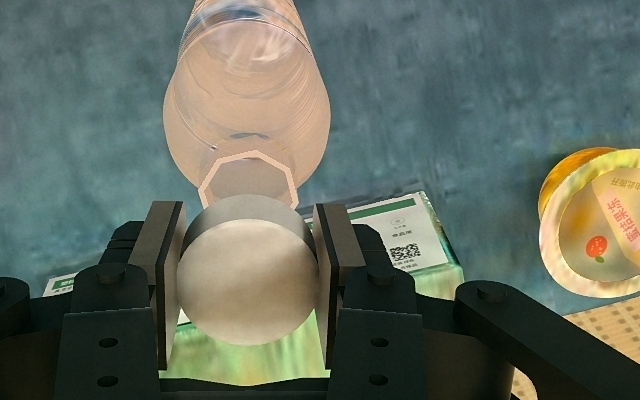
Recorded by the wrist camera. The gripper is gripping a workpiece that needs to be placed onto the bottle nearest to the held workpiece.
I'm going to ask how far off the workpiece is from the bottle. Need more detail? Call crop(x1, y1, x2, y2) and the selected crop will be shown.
crop(140, 70, 380, 310)
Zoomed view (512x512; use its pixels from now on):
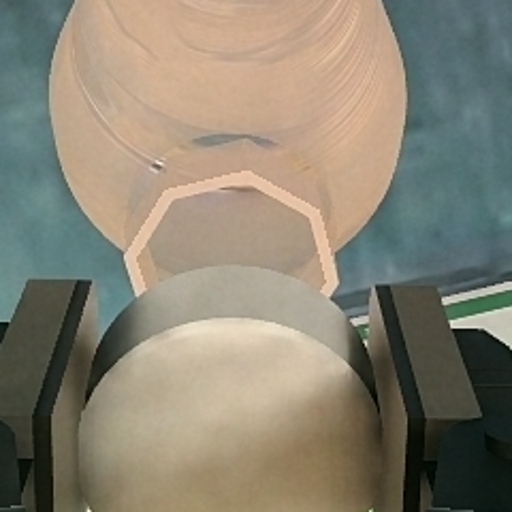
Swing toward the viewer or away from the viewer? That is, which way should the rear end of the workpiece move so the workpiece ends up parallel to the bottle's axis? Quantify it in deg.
Away, 2°
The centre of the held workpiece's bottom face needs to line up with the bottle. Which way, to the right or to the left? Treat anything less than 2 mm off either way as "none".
none
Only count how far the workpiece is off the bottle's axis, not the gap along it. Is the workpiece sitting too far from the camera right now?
Yes
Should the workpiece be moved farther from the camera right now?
No
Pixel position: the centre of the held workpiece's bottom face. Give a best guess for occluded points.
[232, 397]
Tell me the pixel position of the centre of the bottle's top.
[232, 270]
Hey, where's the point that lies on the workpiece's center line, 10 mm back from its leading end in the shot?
[232, 443]
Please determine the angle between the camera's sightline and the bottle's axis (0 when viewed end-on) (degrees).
24°
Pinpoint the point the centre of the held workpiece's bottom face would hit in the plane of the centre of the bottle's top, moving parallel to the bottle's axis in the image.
[231, 311]
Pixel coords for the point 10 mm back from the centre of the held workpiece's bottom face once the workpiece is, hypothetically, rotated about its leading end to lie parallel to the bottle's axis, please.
[233, 445]
